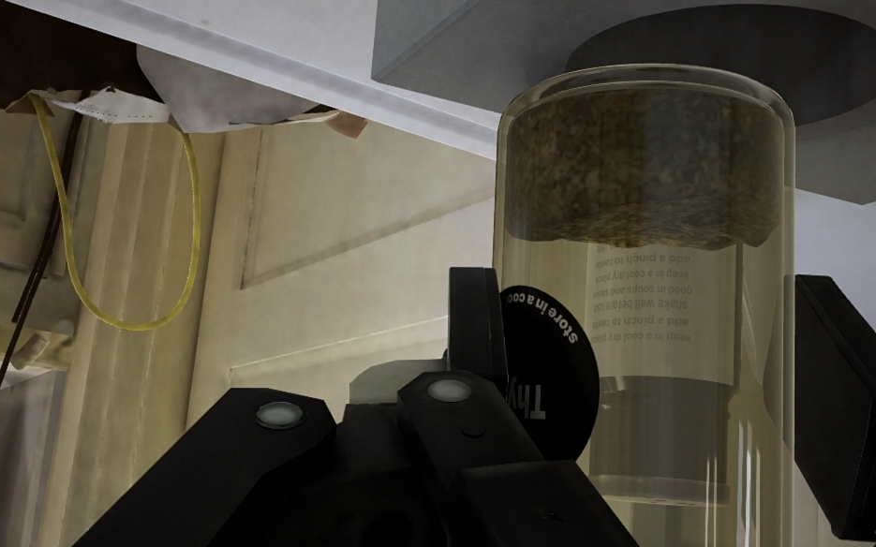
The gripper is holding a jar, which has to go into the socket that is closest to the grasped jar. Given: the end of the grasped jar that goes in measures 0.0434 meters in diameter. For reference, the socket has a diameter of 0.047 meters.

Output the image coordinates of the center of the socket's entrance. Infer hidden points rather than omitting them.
(725, 77)
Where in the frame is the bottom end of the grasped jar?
(642, 102)
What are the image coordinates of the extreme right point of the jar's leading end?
(783, 99)
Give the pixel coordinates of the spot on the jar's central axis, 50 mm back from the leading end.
(635, 437)
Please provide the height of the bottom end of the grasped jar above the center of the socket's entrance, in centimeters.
0.3 cm
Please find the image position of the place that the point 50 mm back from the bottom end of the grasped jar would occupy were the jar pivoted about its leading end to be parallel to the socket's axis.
(629, 435)
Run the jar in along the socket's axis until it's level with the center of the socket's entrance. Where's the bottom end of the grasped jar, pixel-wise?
(643, 84)
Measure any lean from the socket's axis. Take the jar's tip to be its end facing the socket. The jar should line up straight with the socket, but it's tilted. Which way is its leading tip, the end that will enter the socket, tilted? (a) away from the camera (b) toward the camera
b
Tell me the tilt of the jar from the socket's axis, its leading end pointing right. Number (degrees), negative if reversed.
-0.8
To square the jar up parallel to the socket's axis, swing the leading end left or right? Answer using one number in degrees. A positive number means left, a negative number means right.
-0.8
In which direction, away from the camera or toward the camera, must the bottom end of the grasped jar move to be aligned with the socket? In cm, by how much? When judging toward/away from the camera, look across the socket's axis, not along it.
Toward, 0.2 cm
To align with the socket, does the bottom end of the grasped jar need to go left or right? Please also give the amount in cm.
Right, 1.2 cm
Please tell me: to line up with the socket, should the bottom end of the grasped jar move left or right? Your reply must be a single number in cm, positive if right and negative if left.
1.2
